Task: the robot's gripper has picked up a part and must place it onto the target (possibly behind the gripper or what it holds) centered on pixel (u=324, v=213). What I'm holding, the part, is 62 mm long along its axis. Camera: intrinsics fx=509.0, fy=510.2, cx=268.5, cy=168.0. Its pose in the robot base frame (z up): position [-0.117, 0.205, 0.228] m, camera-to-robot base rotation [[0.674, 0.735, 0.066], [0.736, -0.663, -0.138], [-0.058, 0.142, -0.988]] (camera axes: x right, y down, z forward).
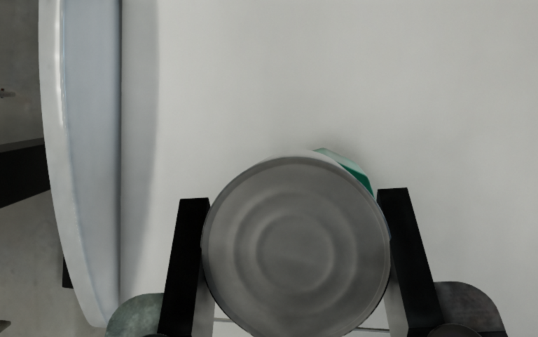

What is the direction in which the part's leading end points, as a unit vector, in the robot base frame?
[0.06, -0.04, -1.00]
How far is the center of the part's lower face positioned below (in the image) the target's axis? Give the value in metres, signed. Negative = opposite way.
-0.004
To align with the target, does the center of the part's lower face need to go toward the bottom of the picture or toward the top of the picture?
down
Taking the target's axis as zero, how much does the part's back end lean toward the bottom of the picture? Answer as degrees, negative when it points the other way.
-4
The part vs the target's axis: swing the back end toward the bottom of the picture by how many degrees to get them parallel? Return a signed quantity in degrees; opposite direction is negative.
4
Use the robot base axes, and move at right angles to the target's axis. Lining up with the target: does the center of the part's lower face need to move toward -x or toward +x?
+x
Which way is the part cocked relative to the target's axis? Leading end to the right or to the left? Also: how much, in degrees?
1 degree right
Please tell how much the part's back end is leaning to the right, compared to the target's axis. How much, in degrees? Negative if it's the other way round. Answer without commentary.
-1
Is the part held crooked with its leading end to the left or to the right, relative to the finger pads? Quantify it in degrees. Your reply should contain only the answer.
1 degree right
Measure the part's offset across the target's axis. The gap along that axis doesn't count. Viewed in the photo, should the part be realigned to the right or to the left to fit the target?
Right
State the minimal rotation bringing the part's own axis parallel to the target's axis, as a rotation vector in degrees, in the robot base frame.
[2, 4, 0]
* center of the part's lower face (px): (298, 211)
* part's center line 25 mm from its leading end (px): (297, 224)
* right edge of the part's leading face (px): (361, 212)
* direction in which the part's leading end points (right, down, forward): [0.07, -0.07, 1.00]
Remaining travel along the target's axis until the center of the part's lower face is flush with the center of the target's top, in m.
Unclear from nearly end-on: roughly 0.002 to 0.022 m. A look from the side would settle it.
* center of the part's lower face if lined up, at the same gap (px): (327, 223)
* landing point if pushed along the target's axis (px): (298, 202)
